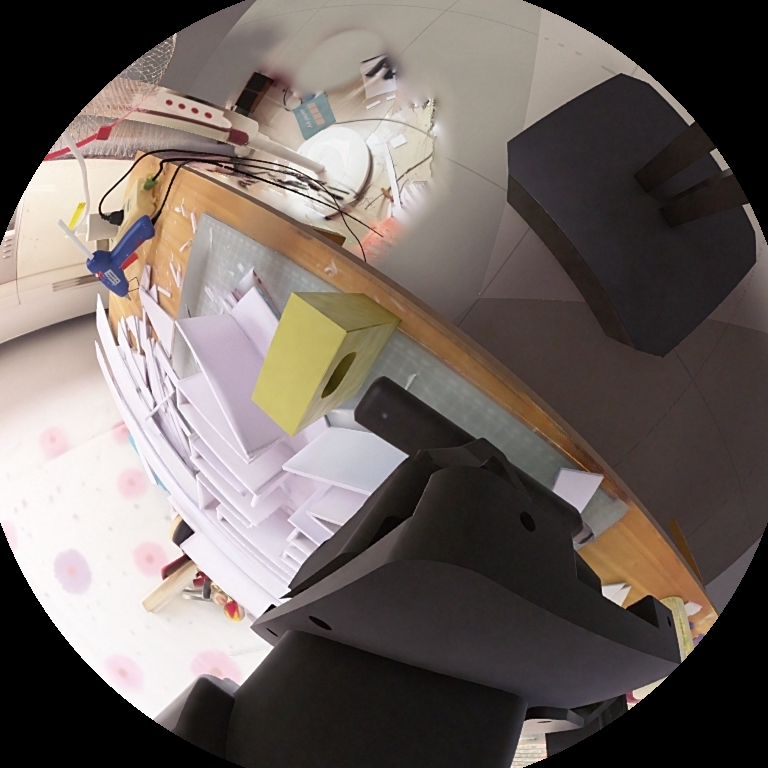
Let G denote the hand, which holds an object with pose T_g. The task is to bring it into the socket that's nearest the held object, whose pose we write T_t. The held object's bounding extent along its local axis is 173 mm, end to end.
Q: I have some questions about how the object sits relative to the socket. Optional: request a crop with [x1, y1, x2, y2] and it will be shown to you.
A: [300, 310, 480, 490]
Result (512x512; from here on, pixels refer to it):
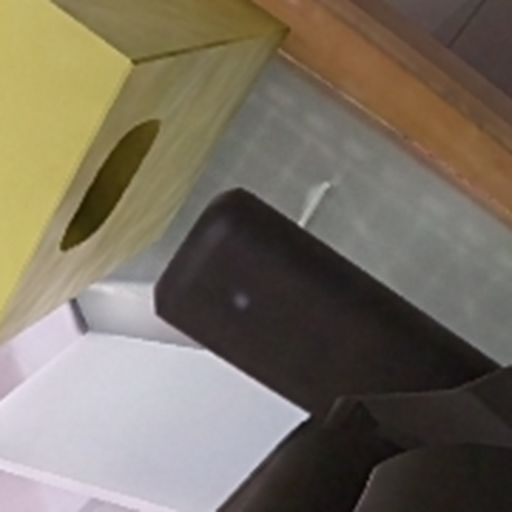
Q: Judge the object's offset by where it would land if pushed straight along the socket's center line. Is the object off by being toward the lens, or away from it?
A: Toward the lens, 5.3 mm.
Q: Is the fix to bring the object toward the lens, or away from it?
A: Away from the lens, 5.3 mm.
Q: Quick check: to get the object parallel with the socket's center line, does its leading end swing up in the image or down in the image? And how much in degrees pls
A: Up, 4°
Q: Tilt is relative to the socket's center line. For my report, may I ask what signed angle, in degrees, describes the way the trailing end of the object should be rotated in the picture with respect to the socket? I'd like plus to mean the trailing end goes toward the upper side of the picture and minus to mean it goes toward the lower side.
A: -4°
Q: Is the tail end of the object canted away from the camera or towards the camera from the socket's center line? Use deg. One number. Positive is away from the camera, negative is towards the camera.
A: 8
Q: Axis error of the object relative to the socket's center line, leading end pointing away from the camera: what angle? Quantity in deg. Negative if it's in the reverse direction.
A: -8
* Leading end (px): (183, 242)
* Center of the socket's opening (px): (110, 186)
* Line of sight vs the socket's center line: 74°
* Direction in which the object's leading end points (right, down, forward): [-0.83, -0.56, 0.00]
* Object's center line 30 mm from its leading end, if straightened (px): (339, 362)
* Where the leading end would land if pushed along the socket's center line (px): (103, 179)
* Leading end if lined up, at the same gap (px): (187, 246)
